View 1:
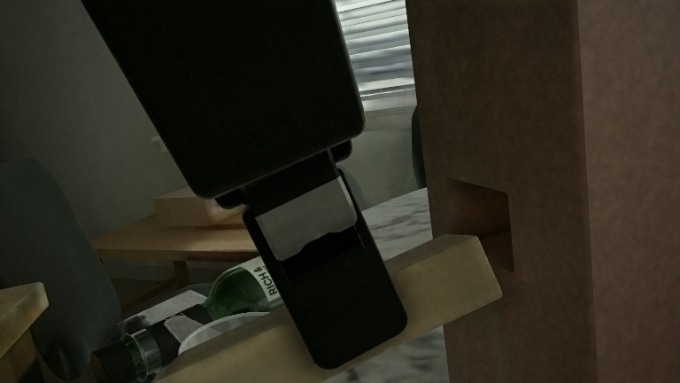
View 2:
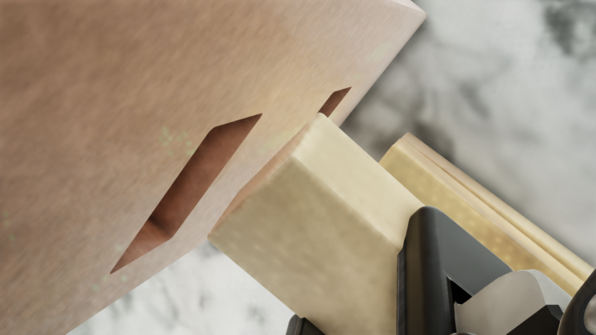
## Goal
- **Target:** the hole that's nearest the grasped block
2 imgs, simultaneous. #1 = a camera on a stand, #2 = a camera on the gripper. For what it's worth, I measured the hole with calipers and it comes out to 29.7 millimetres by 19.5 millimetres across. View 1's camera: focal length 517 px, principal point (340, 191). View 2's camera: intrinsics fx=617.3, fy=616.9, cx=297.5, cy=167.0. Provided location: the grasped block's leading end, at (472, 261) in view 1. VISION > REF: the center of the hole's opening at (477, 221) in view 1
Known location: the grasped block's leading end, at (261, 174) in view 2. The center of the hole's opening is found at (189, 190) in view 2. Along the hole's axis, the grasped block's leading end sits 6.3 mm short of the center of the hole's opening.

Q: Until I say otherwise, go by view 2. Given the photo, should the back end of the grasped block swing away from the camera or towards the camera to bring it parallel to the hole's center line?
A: Towards
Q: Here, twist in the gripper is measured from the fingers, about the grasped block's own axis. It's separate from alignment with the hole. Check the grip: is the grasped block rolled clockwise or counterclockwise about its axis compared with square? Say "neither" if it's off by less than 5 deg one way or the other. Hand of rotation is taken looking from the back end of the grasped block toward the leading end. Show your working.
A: Across its leading end, its midline runs from (221, 214) to (307, 129)
Square in the fingers, that would run from (216, 222) to (311, 122)
So it's rolled about 12° counterclockwise
So: Counterclockwise
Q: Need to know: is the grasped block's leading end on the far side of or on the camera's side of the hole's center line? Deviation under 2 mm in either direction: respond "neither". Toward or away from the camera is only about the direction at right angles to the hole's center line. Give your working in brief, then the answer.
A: View 2: leading end at (261, 174), hole at (189, 190)
View 1: leading end at (472, 261), hole at (477, 221)
Let g be the gap along the axis, d the offset away from view 2's camera, and s the offset downward in view 2
s ≈ -9.6 mm
In view 2 it looks 6.9 mm out along the axis: 0.97 g + 0.22 d + 0.01 s = 6.9
In view 1 it looks 9.3 mm across the axis (down is positive): 0.71 d - 0.7 s = 9.3
Solving: g = 6.4 mm, d = 3.6 mm
So: Far side
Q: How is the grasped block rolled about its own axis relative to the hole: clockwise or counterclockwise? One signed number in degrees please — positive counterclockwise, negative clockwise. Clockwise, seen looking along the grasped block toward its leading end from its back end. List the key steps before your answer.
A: Across its leading end, its midline runs from (221, 214) to (307, 129)
Matched to the hole, that would run from (214, 223) to (311, 121)
So it's rolled about 15° counterclockwise
So: 15
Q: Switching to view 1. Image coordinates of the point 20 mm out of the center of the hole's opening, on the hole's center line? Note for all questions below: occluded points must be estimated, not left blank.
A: (405, 237)
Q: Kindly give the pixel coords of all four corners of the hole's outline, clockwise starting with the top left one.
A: (445, 176), (507, 192), (514, 274), (452, 243)
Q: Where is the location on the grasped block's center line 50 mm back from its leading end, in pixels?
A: (281, 349)
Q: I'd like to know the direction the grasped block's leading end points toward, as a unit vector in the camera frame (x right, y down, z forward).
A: [0.91, -0.39, 0.10]
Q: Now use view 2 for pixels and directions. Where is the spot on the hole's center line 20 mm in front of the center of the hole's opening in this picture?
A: (283, 275)
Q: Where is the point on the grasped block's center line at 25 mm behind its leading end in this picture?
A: (372, 271)
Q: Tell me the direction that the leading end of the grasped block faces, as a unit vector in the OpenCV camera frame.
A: [-0.74, -0.66, -0.13]
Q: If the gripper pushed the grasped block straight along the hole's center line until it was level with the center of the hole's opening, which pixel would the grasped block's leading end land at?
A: (232, 149)
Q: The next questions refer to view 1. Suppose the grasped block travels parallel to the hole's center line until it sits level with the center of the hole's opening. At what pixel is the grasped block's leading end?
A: (495, 255)
